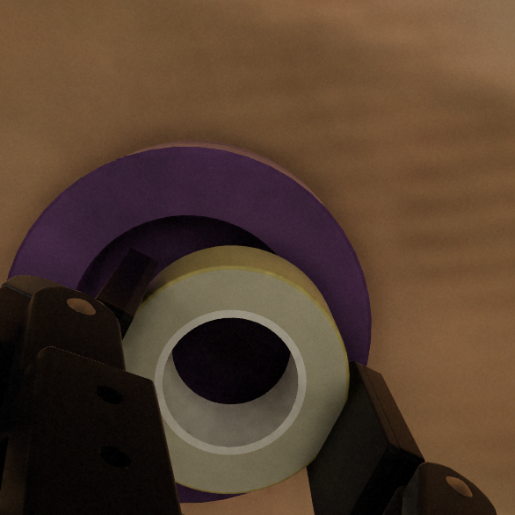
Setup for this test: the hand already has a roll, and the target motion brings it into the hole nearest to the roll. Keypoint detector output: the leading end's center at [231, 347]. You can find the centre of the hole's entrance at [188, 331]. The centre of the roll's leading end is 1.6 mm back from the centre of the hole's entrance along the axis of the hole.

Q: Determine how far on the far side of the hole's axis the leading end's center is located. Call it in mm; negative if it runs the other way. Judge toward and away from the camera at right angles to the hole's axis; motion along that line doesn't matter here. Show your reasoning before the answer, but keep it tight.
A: Leading end at [231, 347], hole at [188, 331]
Gap along the axis ≈ 1.6 mm
Pushed straight in, it lands at [231, 345]
Its miss has a component of 7.6 px further from the camera
Scale that way ≈ 4.47 px/mm
Offset = 7.6 / 4.47 = 1.7 mm
So: 1.7

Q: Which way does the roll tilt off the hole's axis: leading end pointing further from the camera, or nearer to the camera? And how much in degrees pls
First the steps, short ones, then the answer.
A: If it were straight, the roll would be seen about 21° from end-on
It's seen about 21° from end-on
Its back end leans 21 - 21 = 0°
So: 0°
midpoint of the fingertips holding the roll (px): [234, 350]
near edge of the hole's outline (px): [203, 216]
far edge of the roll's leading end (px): [217, 446]
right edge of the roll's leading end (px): [334, 360]
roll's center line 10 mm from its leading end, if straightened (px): [230, 366]
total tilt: 1°
